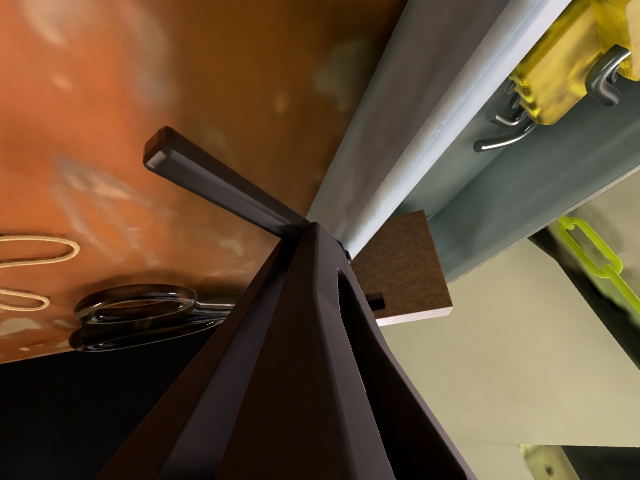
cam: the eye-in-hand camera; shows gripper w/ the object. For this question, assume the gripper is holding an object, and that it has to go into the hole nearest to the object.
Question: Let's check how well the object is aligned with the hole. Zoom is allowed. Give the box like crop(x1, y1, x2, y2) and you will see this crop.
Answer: crop(250, 170, 400, 320)
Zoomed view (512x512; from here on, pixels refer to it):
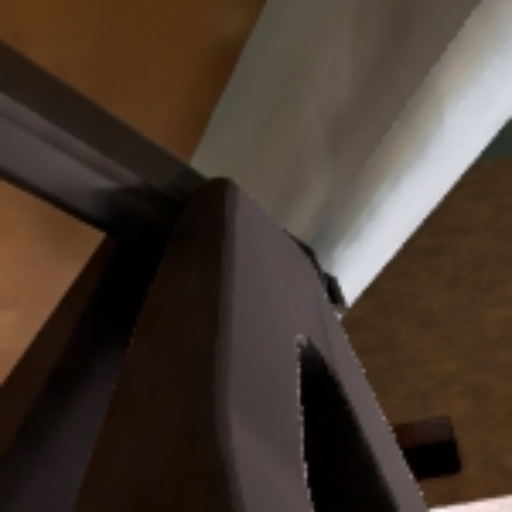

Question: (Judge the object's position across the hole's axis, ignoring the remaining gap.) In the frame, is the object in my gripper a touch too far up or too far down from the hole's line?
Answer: up

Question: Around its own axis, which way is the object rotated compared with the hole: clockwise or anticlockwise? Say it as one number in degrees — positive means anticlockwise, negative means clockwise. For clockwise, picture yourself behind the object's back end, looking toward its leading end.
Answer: +12

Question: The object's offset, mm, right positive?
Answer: -1 mm

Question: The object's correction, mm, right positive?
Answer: 1 mm

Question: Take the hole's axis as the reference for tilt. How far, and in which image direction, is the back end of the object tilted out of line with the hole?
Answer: 12° to the left

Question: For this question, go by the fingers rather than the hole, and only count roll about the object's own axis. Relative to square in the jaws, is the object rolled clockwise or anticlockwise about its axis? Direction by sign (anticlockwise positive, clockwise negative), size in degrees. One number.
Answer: +7

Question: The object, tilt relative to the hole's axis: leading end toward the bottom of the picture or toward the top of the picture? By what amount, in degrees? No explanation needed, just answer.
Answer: 0 degrees
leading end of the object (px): (296, 304)
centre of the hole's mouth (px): (418, 450)
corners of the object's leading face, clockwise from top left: (241, 296), (328, 247), (354, 313), (263, 361)
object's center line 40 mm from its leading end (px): (34, 157)
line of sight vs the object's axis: 32 degrees
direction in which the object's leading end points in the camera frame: [0.51, 0.31, 0.80]

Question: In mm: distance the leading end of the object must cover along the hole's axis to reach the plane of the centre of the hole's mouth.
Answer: Unclear when looking along the axis: roughly 53 to 70 mm. A side view would help.
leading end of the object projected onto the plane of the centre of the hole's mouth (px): (409, 423)
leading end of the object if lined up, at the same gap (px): (307, 344)
